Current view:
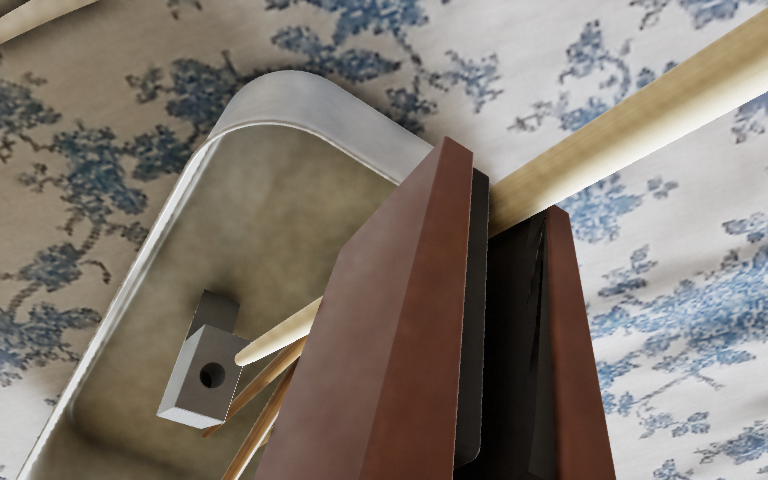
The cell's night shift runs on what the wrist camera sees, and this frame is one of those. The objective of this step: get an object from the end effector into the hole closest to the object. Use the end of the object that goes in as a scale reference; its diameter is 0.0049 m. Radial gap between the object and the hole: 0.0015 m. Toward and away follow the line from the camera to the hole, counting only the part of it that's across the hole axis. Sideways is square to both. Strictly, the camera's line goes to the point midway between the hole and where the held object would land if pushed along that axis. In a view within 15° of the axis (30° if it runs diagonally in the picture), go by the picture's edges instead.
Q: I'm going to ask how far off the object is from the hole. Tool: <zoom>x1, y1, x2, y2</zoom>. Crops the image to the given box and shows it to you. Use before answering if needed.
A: <zoom>180, 320, 290, 430</zoom>
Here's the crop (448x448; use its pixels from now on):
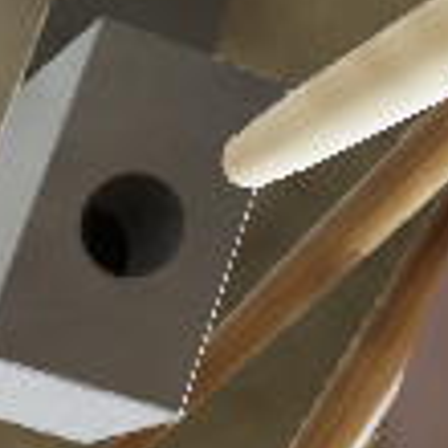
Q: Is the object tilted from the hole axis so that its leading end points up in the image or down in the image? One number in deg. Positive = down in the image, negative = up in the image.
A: 0.5
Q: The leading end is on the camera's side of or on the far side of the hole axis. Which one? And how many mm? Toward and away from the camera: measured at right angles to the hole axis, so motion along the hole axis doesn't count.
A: far side, 3 mm
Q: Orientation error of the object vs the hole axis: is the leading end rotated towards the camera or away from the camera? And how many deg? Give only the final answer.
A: away, 0.9°
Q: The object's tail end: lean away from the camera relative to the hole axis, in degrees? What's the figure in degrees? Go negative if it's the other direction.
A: -0.9
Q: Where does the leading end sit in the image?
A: (246, 162)
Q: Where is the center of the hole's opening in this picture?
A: (133, 224)
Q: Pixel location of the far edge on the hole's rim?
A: (179, 199)
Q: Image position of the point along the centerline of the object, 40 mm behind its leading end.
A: (435, 50)
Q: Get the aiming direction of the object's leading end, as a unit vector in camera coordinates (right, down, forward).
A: [-0.47, 0.33, 0.82]
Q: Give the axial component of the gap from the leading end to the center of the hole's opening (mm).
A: 21 mm
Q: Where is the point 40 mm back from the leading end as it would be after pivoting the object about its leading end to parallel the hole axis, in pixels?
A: (447, 51)
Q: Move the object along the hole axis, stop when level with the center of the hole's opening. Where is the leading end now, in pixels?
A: (169, 204)
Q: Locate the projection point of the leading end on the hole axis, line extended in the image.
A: (206, 184)
